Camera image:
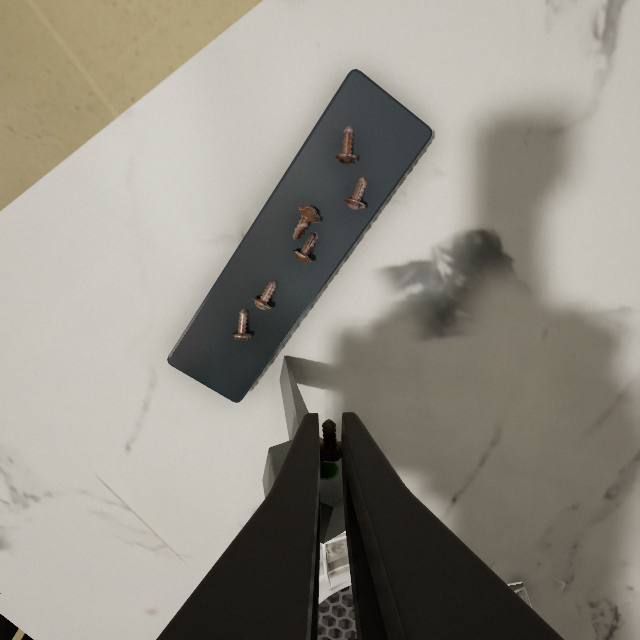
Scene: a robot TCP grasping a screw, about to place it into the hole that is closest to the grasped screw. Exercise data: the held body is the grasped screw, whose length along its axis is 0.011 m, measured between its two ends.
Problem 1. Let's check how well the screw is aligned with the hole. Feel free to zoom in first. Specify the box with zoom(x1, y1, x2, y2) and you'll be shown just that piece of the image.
zoom(250, 360, 430, 540)
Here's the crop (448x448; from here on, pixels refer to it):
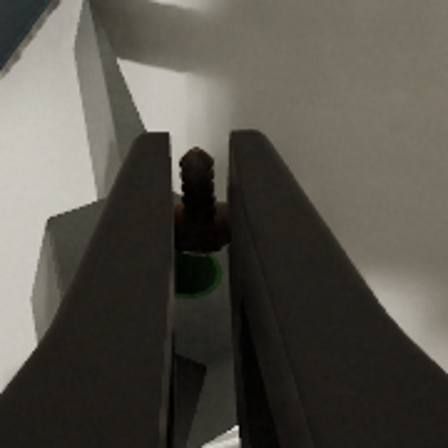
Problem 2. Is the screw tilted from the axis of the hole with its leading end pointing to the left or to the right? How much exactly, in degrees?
13° right
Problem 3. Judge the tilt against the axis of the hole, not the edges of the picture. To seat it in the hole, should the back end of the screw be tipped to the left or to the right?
right
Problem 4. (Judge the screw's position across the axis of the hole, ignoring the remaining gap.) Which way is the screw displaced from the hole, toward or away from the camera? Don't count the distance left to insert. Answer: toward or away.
toward
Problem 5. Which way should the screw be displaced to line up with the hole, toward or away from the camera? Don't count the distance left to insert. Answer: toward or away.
away
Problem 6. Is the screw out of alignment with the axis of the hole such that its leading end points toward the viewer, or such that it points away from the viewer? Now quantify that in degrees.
10° away
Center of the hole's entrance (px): (174, 264)
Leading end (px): (200, 238)
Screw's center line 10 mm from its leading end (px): (195, 157)
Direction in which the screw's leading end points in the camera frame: [0.05, 0.89, 0.46]
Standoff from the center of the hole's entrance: 10.5 mm
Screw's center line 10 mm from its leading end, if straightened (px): (223, 151)
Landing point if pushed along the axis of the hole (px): (177, 325)
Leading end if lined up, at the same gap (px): (195, 182)
